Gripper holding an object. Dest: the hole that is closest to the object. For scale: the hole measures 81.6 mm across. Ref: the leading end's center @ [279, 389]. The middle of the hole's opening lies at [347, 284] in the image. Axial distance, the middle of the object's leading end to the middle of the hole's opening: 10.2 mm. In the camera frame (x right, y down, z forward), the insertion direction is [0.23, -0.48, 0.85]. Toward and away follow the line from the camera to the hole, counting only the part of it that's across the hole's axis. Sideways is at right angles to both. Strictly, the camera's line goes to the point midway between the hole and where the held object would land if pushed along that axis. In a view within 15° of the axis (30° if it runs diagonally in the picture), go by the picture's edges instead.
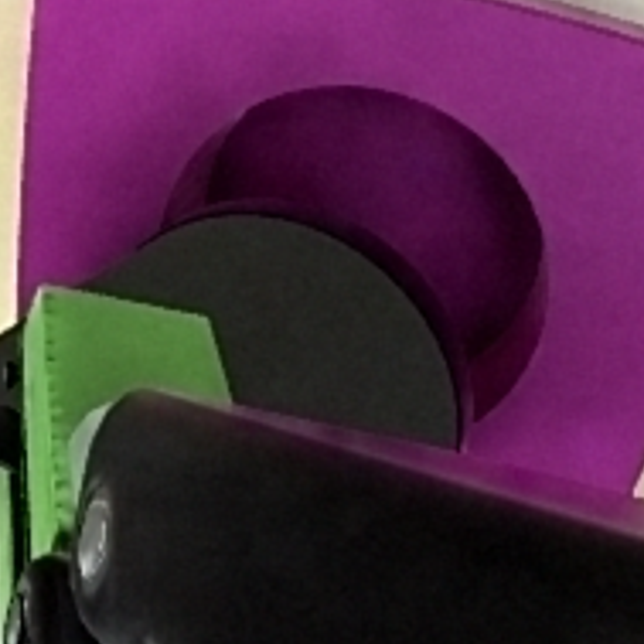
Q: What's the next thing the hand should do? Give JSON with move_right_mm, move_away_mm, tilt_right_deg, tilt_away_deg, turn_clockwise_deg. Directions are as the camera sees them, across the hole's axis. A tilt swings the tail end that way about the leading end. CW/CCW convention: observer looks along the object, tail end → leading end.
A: {"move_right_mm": 3.7, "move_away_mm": -23.2, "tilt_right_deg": 9, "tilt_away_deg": 0, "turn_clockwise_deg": 0}
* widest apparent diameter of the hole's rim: 397 px
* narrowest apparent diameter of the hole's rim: 363 px
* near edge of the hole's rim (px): [430, 104]
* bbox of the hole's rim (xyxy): [157, 86, 549, 455]
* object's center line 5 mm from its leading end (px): [270, 399]
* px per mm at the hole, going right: 4.9
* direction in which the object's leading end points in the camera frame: [0.37, -0.41, 0.84]
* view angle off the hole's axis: 23.7°
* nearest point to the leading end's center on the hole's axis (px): [338, 304]
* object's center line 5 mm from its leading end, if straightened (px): [273, 401]
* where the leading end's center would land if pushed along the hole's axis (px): [289, 367]
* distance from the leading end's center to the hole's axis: 23.5 mm
